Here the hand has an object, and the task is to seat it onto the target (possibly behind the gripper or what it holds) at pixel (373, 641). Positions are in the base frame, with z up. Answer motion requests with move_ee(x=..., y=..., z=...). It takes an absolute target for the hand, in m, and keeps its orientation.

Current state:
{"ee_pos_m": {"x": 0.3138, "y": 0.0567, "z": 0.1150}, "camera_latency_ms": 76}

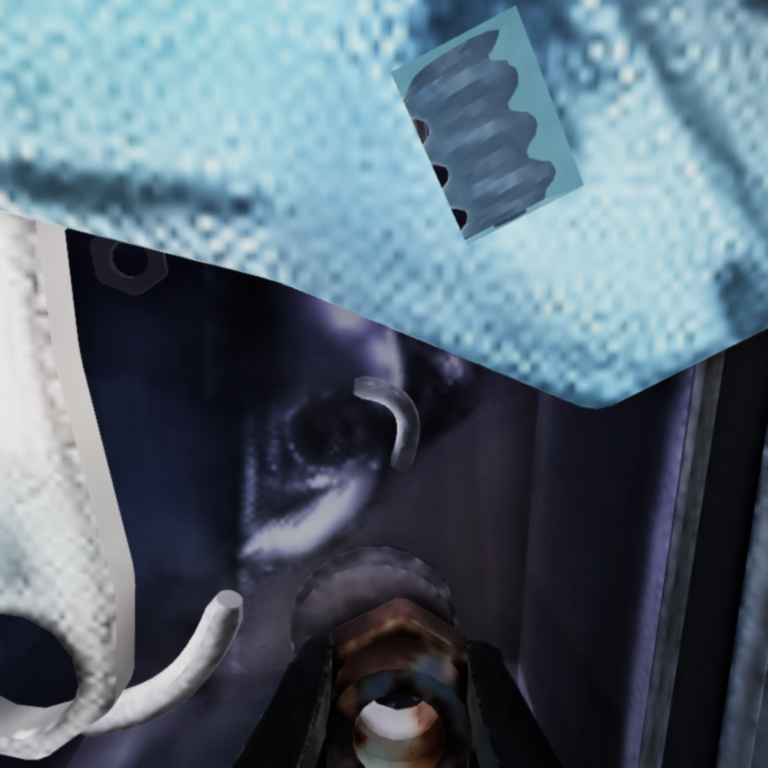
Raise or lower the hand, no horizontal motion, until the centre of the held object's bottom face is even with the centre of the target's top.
move_ee(x=0.3138, y=0.0567, z=0.1121)
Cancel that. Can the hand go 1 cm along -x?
move_ee(x=0.3038, y=0.0567, z=0.1150)
